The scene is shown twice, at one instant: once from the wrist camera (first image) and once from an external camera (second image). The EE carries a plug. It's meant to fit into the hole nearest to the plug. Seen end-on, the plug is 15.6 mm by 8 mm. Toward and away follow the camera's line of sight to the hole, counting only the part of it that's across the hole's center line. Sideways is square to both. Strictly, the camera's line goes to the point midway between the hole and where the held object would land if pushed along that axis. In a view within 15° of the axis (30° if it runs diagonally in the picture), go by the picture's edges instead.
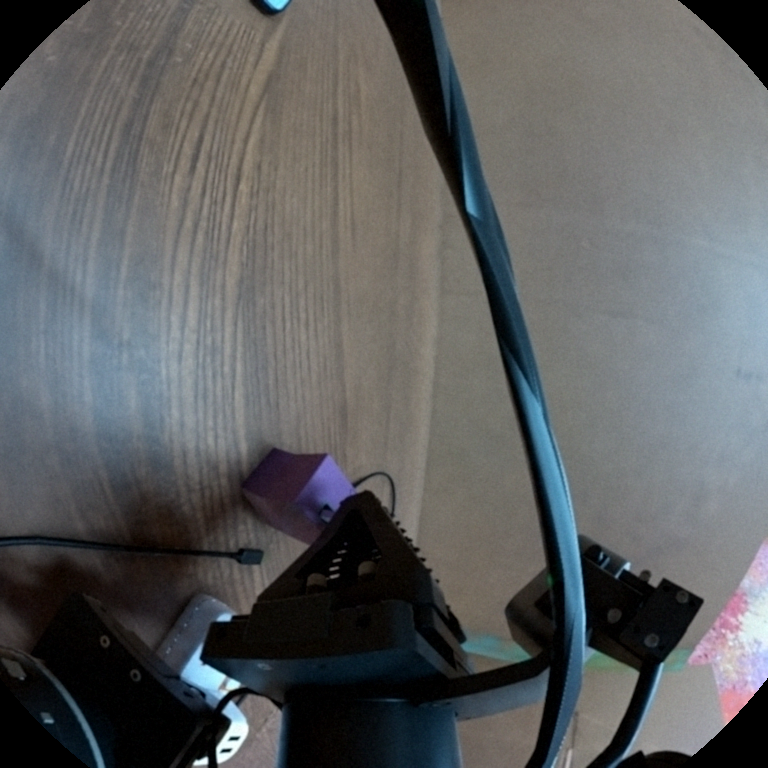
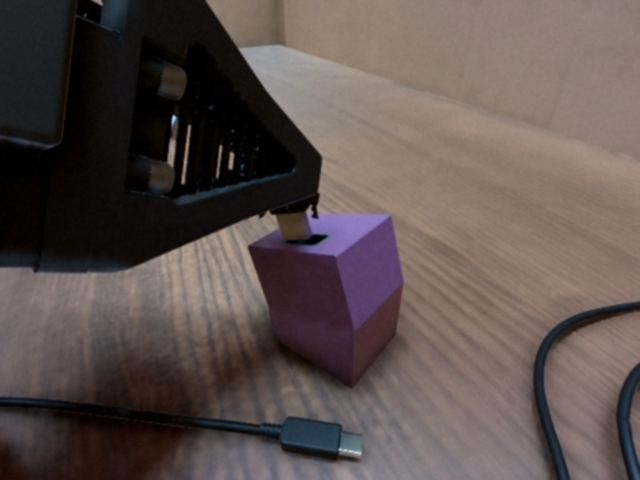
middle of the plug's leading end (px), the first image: [327, 517]
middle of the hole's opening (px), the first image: [330, 517]
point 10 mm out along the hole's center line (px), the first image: [342, 519]
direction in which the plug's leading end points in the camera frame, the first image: [-0.82, 0.16, 0.55]
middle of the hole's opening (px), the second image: [306, 239]
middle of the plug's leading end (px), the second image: [297, 237]
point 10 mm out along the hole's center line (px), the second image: [299, 215]
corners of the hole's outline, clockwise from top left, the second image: [283, 242], [299, 233], [330, 235], [314, 245]
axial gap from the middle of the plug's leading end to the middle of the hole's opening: 1.4 mm
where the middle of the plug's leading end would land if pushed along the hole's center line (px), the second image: [298, 240]
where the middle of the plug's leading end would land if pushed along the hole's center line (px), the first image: [326, 517]

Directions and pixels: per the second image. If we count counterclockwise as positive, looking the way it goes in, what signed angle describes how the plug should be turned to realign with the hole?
-11°

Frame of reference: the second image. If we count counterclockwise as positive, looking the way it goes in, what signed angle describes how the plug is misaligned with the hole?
11°
